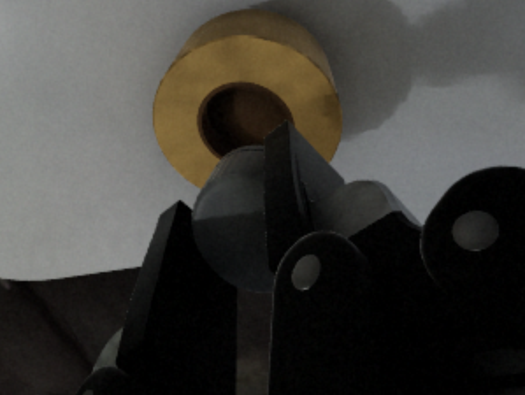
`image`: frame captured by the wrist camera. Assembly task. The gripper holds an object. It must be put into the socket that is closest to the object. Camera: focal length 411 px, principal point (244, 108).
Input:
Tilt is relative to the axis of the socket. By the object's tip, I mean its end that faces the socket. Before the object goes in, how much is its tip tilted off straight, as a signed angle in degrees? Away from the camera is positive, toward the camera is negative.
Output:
+12.3°
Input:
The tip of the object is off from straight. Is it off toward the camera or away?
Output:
away
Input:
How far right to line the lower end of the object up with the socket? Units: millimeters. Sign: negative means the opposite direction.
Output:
-6.8
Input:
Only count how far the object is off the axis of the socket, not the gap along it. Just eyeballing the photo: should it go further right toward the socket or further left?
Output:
It should go further left.
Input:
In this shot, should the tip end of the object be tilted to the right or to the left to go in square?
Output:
It should be tilted to the left.
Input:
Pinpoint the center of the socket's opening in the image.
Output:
(245, 127)
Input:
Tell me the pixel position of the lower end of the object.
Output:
(262, 199)
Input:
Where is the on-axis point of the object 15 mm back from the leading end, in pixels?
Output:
(251, 231)
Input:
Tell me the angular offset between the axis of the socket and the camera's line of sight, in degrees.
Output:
30.4°
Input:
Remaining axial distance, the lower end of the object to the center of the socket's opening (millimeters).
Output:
35.2 mm
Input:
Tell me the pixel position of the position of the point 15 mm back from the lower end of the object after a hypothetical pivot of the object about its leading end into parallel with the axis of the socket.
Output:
(260, 245)
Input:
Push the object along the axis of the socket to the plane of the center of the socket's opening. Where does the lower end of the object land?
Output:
(266, 129)
